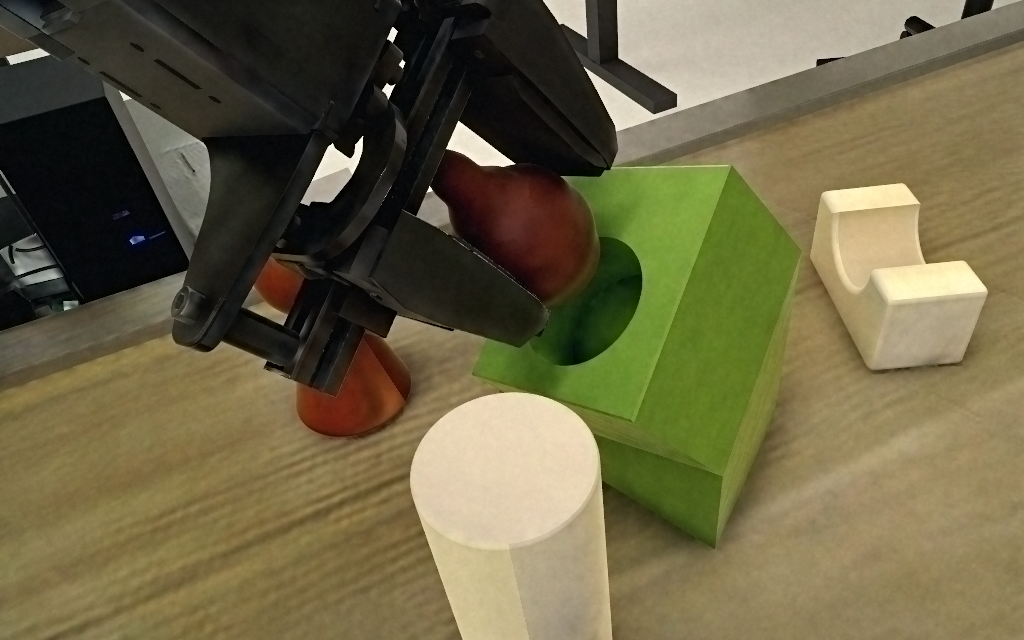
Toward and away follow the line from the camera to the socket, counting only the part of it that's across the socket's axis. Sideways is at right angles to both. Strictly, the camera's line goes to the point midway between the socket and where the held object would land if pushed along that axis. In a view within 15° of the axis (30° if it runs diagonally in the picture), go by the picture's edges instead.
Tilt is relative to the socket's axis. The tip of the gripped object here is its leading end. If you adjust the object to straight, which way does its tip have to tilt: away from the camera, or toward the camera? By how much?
Toward the camera, 5 degrees

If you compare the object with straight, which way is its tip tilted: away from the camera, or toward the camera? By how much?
Away from the camera, 5 degrees

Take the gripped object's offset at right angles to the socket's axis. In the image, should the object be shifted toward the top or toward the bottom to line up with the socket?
Toward the bottom

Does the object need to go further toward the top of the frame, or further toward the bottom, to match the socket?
Further toward the bottom

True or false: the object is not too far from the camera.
False

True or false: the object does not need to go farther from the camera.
True

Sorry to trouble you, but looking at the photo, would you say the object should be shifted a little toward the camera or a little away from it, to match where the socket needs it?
toward
